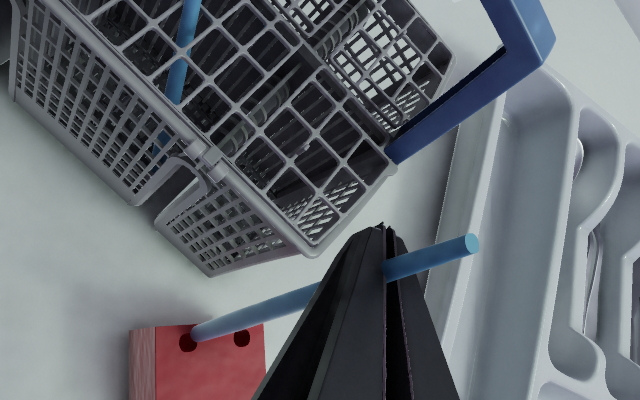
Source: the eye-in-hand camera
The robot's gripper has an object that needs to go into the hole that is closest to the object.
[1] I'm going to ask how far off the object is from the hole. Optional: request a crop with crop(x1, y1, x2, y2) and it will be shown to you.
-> crop(150, 290, 250, 390)
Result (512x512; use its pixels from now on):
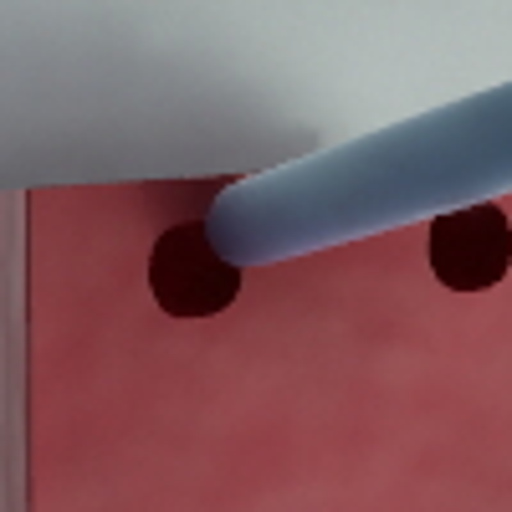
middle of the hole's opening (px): x=196, y=269
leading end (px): x=247, y=224
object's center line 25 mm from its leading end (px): x=325, y=198
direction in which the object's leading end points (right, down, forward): [-0.44, 0.30, 0.85]
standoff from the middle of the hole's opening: 0.41 cm
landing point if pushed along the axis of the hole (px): x=233, y=225
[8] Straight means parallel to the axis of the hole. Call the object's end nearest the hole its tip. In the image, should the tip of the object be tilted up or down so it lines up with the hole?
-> up
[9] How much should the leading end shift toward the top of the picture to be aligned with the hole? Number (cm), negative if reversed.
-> -0.36
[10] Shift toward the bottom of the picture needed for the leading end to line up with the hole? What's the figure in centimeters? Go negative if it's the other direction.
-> 0.36
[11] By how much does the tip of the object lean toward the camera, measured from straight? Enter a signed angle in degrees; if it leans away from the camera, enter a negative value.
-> -4°
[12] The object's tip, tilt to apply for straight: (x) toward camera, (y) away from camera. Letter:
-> x
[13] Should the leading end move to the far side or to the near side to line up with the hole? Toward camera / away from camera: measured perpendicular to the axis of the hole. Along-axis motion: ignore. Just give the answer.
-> near side
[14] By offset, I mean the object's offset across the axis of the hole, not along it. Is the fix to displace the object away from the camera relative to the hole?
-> No
